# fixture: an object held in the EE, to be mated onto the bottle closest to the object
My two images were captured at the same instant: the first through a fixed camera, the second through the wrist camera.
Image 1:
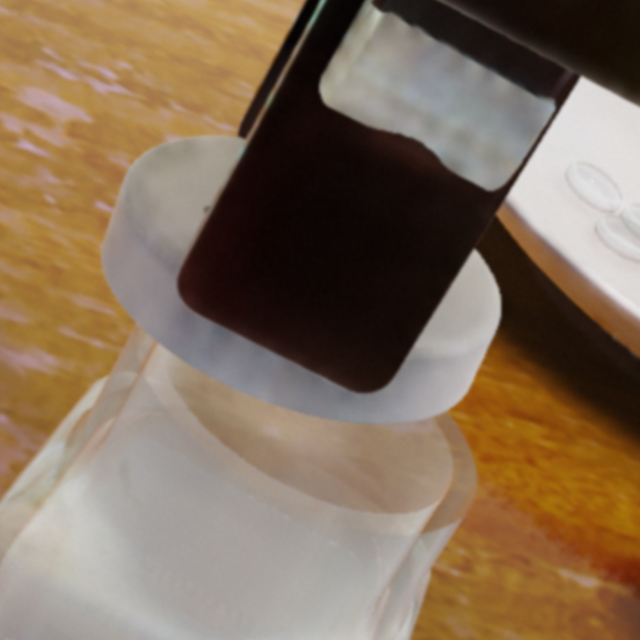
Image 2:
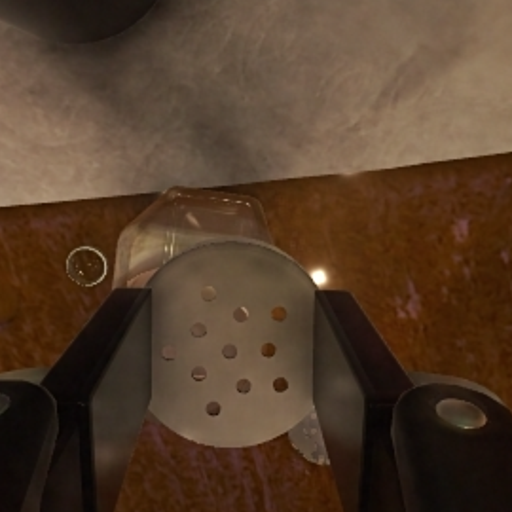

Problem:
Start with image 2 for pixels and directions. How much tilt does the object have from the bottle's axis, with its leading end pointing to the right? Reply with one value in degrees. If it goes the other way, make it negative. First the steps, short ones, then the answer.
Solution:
Leading end at (231, 332)
10 mm back along its center line: (230, 349)
If it were straight, that would be at (230, 355)
The difference has a component of 1.1 px to the left
At about 5.31 px/mm, that's 1.1 / 5.31 = 0.2 mm
Its back end leans asin(0.2 / 10) = 1° that way, so its leading end points to the right
Answer: 1
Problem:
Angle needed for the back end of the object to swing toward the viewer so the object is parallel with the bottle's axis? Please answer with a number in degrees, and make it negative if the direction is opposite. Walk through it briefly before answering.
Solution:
If it were straight, the object would be seen about 25° from end-on
It's seen about 18° from end-on
Its back end leans 25 - 18 = 7° toward the viewer, so its leading end points away from the viewer
Answer: -7
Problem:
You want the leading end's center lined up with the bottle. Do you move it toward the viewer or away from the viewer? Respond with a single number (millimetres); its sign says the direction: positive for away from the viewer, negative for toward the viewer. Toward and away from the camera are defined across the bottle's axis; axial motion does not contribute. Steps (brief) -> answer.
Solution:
Image 2: leading end at (231, 332), bottle at (180, 348)
Image 1: leading end at (289, 306), bottle at (309, 401)
Let g be the gap along the axis, d the offset away from image 2's camera, and s the offset to the right in image 2
s ≈ 10.3 mm
In image 2 it looks -5.5 mm out along the axis: 0.46 g + 0.88 d - 0.09 s = -5.5
In image 1 it looks 7.4 mm out along the axis: 0.88 g + 0.48 s = 7.4
Solving: g = 2.8 mm, d = -6.7 mm
Answer: 6.7
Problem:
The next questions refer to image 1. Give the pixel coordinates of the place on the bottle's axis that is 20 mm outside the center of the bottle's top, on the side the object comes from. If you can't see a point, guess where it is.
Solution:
(404, 240)
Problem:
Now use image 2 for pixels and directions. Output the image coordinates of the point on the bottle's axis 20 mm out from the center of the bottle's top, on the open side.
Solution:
(166, 402)
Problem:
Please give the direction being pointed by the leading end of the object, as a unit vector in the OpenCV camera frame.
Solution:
[-0.02, -0.05, 1.00]
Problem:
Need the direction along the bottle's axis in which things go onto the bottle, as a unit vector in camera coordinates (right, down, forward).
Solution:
[-0.02, -0.17, 0.99]
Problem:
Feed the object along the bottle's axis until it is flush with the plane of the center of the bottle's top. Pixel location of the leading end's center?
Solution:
(231, 326)
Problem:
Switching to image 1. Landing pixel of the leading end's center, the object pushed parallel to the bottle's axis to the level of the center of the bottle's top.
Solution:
(277, 327)
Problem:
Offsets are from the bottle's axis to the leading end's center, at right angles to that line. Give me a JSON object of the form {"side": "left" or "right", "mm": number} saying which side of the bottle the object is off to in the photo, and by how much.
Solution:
{"side": "left", "mm": 6.6}
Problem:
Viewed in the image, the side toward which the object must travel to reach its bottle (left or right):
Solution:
Right
